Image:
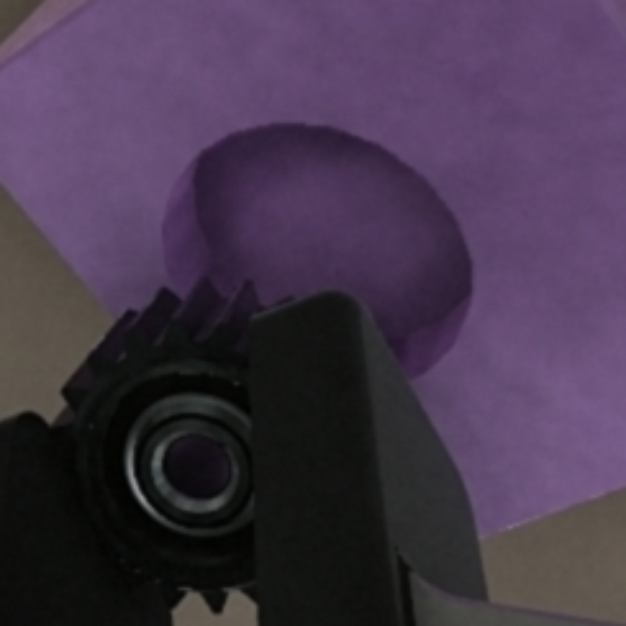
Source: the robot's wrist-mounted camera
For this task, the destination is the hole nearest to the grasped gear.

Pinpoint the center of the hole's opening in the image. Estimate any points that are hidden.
(312, 265)

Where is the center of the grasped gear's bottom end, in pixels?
(226, 410)

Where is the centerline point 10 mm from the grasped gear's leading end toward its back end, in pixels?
(198, 465)

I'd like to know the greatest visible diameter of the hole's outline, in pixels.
321 px

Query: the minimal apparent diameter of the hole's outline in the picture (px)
256 px

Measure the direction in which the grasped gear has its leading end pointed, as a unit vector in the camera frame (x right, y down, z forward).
[0.24, -0.21, 0.95]

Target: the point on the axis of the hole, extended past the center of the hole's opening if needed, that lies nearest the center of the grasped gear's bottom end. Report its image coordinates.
(291, 306)

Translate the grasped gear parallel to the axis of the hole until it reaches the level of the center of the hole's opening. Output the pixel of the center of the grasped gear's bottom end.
(248, 368)

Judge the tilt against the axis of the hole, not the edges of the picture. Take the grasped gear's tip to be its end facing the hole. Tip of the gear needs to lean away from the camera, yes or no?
No

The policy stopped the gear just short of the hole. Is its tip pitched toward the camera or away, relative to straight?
Its tip is pitched away from the camera.

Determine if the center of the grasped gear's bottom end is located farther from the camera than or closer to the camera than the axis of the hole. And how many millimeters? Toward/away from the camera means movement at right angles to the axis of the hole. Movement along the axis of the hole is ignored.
Farther, 11 mm

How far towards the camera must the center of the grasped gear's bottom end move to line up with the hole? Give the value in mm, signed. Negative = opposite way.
11
